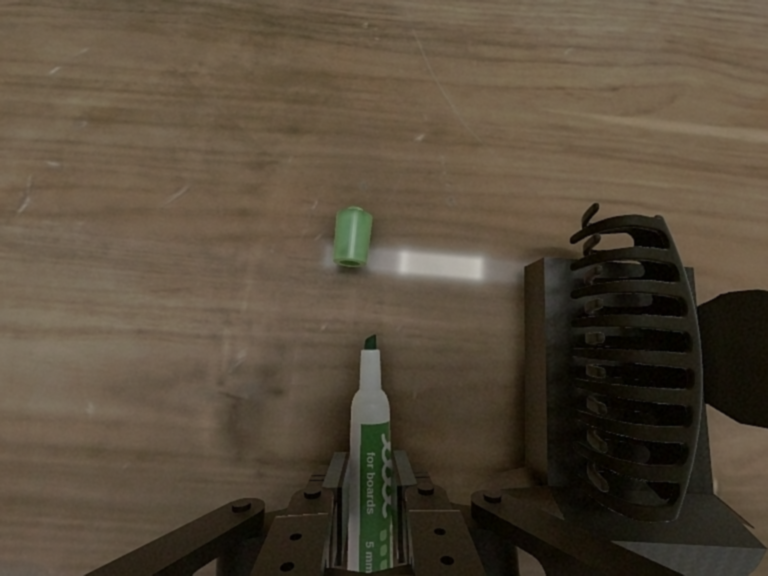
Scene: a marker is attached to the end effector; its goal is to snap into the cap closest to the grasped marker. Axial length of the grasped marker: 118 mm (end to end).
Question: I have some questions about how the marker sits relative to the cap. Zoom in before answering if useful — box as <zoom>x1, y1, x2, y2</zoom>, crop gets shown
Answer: <zoom>280, 210, 480, 410</zoom>
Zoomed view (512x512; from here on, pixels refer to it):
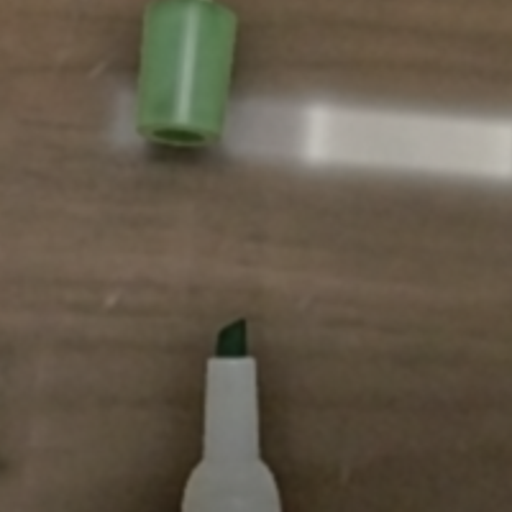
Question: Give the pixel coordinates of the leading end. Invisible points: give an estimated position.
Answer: (236, 318)
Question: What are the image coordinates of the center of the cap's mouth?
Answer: (178, 135)
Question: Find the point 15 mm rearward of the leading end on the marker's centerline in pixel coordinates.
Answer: (236, 409)
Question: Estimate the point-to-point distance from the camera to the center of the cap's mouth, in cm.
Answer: 15.2 cm
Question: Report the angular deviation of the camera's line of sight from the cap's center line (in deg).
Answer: 77
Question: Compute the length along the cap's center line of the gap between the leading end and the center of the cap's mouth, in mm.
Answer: 31.7
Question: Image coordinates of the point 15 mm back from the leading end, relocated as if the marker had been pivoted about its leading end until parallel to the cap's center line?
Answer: (228, 409)
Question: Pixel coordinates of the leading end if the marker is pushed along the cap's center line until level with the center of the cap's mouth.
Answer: (252, 136)
